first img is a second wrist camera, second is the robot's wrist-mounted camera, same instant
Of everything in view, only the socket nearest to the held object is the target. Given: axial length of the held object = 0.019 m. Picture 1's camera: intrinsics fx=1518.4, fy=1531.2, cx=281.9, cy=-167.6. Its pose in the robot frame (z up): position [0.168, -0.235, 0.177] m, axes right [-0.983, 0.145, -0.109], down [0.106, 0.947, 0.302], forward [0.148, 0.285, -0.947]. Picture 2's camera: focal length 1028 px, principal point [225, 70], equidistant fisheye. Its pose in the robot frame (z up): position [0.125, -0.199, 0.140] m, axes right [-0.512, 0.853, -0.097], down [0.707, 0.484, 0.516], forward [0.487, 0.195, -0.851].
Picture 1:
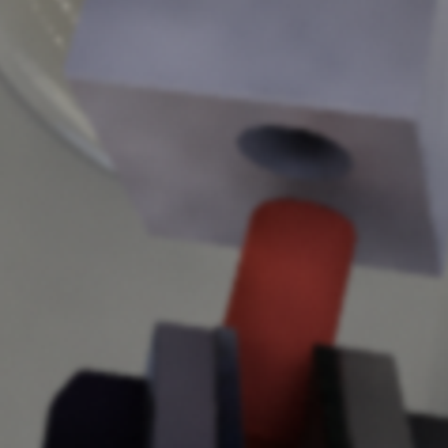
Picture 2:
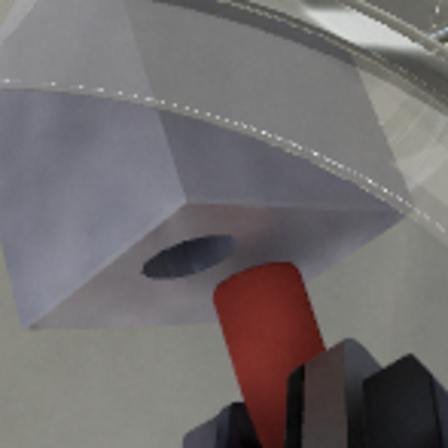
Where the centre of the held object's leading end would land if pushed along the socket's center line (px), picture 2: [246, 256]
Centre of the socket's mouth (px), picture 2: [190, 258]
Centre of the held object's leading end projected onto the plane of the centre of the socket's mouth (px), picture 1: [311, 190]
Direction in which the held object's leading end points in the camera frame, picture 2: [-0.30, -0.83, 0.48]
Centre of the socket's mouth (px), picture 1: [294, 153]
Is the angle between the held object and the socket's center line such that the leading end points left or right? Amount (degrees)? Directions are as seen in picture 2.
0 degrees
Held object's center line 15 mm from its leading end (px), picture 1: [268, 394]
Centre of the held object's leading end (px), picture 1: [305, 218]
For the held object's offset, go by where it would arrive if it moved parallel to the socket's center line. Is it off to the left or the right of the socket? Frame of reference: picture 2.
right
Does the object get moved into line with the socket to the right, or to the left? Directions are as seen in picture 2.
left
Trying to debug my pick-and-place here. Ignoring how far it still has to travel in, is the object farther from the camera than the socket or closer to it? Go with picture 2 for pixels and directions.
Farther
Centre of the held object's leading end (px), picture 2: [253, 278]
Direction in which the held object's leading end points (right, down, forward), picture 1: [0.21, -0.80, 0.57]
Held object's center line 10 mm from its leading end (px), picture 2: [284, 369]
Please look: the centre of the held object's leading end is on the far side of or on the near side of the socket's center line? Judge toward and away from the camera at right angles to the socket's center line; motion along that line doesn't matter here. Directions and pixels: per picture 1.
Far side
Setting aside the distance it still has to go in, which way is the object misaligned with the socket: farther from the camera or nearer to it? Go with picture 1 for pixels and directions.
Farther
